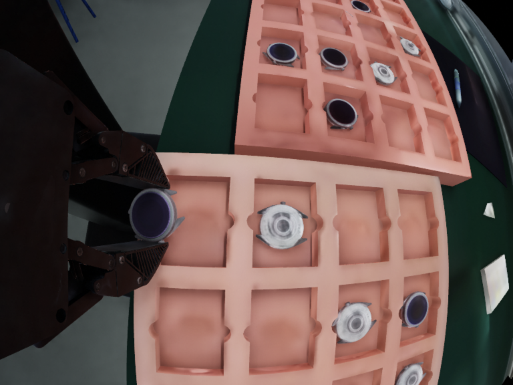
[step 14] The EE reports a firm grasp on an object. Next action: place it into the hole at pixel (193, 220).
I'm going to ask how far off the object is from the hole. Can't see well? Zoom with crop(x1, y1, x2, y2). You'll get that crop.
crop(60, 135, 310, 385)
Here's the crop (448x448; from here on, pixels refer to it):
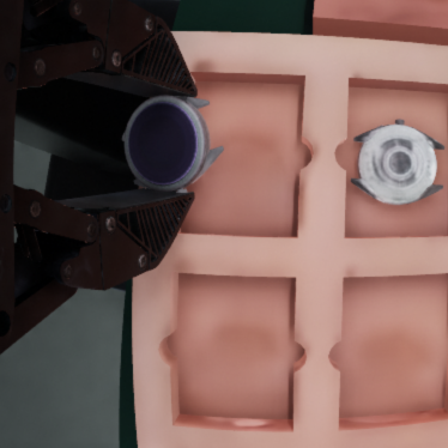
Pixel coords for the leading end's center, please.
[172, 143]
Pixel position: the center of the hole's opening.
[239, 152]
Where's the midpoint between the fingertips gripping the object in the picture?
[170, 143]
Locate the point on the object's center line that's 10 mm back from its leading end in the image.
[161, 143]
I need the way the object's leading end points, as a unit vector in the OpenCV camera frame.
[0.11, 0.11, 0.99]
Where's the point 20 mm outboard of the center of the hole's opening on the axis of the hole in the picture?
[235, 145]
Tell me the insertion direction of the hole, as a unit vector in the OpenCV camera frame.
[-0.14, 0.26, 0.96]
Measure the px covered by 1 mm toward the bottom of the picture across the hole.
2.1
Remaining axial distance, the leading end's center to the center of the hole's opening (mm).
Hard to tell when looking along the axis: about 2 to 25 mm. A look from the side would settle it.
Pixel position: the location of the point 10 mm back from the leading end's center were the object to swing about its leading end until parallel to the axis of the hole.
[166, 139]
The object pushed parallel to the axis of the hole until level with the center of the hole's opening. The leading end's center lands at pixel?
[180, 149]
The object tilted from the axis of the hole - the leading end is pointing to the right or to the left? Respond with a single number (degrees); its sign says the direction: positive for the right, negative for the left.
14
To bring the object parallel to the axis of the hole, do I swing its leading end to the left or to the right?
Left
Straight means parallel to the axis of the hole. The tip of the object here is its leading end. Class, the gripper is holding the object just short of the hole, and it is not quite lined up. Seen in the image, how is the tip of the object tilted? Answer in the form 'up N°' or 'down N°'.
up 9°
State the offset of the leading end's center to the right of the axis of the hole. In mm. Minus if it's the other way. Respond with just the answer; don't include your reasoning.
-29.4
